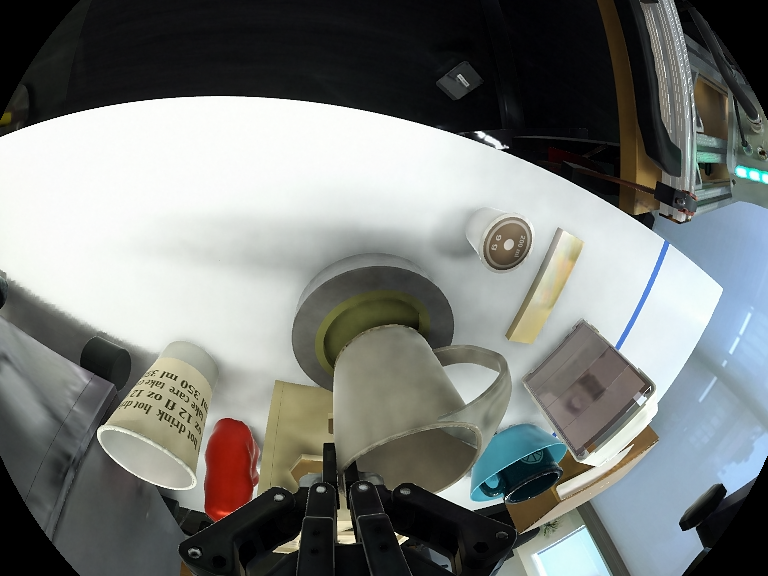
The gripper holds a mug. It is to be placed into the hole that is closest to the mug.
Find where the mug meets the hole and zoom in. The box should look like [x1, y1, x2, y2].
[180, 250, 500, 570]
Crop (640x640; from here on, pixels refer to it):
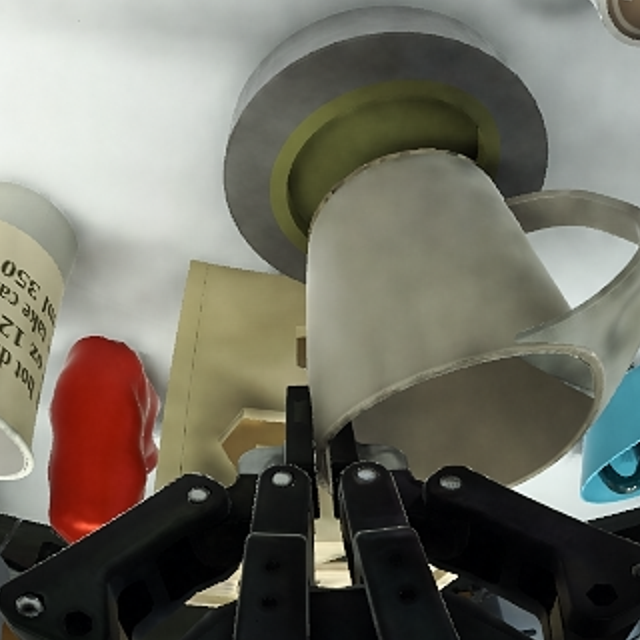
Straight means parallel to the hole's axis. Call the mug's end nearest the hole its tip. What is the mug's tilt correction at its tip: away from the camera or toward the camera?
The tip needs 4° toward the camera.
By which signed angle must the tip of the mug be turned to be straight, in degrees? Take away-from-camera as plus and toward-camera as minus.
-4°
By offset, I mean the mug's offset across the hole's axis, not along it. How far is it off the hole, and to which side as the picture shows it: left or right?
2.0 mm to the right
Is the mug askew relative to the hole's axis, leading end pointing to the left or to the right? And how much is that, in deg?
Left, 1°
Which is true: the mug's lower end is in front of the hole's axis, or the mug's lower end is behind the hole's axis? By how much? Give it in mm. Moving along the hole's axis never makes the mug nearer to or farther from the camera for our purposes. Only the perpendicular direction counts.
Behind, 18.4 mm
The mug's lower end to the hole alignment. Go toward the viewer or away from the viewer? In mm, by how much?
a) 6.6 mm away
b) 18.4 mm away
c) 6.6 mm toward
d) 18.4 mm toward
d
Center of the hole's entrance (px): (390, 187)
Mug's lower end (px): (406, 233)
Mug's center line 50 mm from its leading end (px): (430, 321)
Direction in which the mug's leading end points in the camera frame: [-0.17, -0.39, 0.90]
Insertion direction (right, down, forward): [-0.16, -0.45, 0.88]
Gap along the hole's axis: 9.0 mm
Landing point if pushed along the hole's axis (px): (403, 219)
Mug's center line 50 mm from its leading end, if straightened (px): (429, 327)
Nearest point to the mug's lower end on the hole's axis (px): (394, 201)
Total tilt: 4°
